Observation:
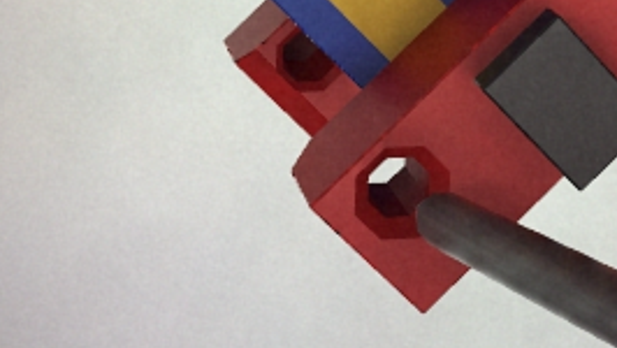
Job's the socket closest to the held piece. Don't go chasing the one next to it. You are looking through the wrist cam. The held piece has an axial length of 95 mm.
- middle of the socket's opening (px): (402, 193)
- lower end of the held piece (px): (424, 209)
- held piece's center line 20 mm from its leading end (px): (500, 249)
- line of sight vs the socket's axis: 25°
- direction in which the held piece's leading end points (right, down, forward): [-0.46, -0.07, 0.88]
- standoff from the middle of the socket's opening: 1.8 mm
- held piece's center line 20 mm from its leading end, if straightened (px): (471, 276)
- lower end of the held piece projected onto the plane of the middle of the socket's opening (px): (420, 204)
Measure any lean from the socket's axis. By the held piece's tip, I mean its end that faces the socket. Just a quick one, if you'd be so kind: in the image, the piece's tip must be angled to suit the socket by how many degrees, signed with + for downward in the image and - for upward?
-7°
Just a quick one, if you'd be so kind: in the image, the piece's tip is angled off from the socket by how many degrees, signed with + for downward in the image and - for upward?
+7°
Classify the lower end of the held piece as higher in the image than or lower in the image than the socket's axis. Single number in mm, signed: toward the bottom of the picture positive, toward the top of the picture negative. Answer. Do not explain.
1.6
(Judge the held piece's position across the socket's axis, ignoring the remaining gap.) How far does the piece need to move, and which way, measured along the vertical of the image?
1.6 mm toward the top
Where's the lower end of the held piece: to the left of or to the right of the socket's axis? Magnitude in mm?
2.1 mm right
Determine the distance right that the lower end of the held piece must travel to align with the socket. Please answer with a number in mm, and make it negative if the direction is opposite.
-2.1
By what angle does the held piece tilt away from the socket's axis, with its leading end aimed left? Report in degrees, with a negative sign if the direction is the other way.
10
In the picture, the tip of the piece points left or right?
left
